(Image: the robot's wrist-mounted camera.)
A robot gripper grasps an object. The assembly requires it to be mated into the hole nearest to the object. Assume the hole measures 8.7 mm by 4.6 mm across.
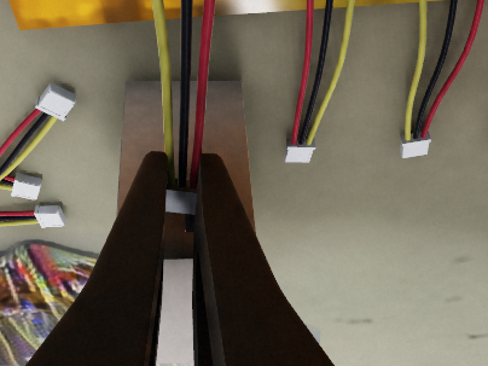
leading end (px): [180, 208]
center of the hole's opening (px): [208, 221]
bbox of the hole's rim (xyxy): [184, 210, 233, 232]
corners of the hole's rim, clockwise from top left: [184, 211], [231, 210], [233, 231], [184, 232]
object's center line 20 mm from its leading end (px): [186, 126]
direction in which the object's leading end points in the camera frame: [-0.10, 0.60, 0.80]
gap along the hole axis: 5.9 mm
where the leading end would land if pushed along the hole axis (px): [181, 227]
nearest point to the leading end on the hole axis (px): [208, 201]
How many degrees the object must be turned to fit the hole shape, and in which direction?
7° counterclockwise
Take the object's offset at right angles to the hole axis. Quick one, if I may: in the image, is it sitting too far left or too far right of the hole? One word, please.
left
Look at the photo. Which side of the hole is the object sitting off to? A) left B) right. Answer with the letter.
A
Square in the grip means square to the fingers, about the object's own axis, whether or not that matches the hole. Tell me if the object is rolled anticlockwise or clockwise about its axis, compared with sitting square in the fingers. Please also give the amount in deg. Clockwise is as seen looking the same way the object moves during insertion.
clockwise, 5°
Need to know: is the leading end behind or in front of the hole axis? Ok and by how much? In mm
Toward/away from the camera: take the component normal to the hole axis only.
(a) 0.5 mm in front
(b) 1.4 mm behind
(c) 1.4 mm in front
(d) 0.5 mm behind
c
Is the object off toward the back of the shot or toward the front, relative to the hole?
Toward the front
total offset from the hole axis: 5.1 mm
